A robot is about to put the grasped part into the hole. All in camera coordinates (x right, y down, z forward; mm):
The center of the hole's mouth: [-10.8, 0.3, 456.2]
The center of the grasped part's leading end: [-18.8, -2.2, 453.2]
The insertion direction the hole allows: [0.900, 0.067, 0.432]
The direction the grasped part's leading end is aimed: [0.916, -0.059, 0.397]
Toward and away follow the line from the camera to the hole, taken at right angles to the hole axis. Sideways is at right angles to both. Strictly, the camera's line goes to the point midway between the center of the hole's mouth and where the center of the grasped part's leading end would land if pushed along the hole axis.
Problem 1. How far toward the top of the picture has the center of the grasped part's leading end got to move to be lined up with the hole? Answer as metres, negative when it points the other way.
-0.0019

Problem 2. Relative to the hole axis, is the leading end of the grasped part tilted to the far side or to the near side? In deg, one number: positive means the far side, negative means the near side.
-2

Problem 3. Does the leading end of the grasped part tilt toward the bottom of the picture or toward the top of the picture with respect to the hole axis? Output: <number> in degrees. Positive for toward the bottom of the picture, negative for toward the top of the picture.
-7

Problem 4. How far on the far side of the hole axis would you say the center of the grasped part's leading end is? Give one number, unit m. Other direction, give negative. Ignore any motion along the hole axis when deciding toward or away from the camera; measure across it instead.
0.0008
